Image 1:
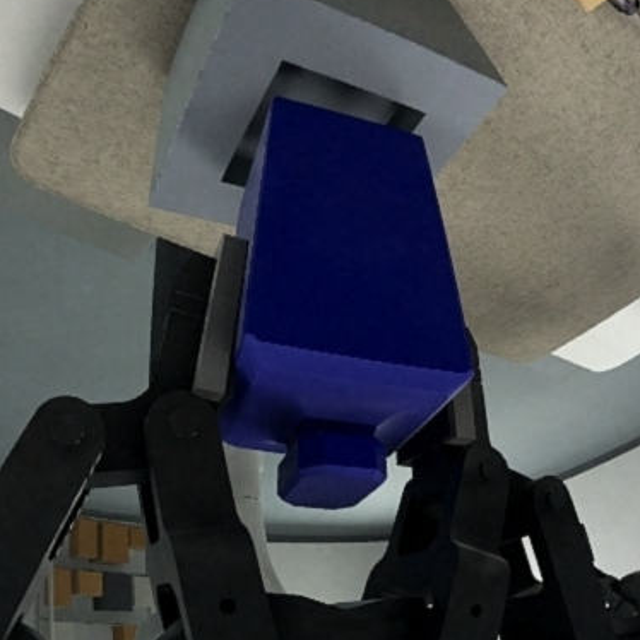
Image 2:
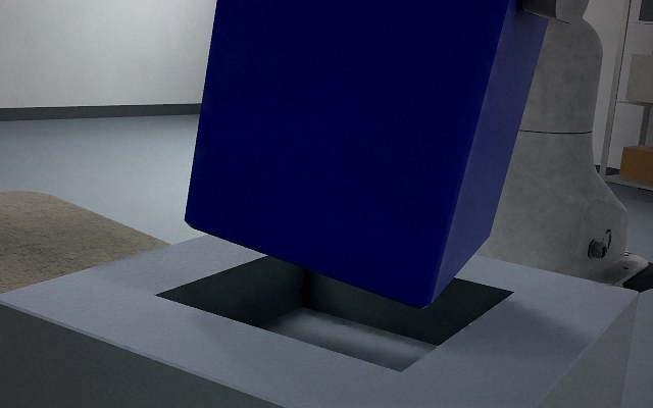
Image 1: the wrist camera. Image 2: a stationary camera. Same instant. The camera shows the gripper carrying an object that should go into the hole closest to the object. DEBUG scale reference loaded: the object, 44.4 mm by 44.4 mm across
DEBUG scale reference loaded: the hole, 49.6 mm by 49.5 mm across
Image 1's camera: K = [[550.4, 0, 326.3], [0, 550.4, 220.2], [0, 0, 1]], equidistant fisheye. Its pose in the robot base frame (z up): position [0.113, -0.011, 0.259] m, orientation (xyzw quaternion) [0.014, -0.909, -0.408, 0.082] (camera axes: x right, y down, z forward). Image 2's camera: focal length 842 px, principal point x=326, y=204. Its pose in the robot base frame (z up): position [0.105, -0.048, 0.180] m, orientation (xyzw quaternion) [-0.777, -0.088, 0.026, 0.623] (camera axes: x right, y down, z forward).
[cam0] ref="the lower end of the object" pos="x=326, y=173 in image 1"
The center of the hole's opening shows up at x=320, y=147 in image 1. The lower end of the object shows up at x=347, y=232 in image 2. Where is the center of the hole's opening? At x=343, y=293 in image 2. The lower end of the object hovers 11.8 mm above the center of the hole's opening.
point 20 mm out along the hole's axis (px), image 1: x=329, y=192
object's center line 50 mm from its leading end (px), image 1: x=328, y=307
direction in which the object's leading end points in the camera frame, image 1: [-0.01, -0.69, 0.73]
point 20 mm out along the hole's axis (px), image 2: x=351, y=189
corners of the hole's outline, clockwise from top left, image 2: x=152, y=295, x=305, y=242, x=516, y=292, x=401, y=373
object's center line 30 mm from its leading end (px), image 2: x=382, y=73
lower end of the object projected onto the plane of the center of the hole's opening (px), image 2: x=342, y=293
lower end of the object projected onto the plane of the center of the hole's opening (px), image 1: x=321, y=148

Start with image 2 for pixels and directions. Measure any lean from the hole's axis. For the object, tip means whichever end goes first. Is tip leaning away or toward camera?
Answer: away

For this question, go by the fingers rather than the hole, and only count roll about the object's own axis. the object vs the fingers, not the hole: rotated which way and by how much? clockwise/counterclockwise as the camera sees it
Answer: counterclockwise, 6°

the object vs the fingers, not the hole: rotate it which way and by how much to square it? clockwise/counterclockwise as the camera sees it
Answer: clockwise, 6°

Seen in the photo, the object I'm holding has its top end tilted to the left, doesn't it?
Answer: No

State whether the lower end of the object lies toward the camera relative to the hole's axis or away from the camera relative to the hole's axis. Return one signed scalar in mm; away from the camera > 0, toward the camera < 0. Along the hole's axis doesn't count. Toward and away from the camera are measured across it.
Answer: +0.4

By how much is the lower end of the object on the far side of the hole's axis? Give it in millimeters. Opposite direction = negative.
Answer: +0.4

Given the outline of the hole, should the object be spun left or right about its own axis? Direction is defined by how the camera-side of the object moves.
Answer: left

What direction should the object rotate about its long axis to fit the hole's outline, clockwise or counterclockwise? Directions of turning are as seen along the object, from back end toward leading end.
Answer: clockwise

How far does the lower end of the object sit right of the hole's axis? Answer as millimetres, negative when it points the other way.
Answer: -0.2

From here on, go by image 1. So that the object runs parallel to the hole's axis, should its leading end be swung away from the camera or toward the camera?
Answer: toward

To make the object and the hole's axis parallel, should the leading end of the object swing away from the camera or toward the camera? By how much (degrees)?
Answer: toward, 6 degrees
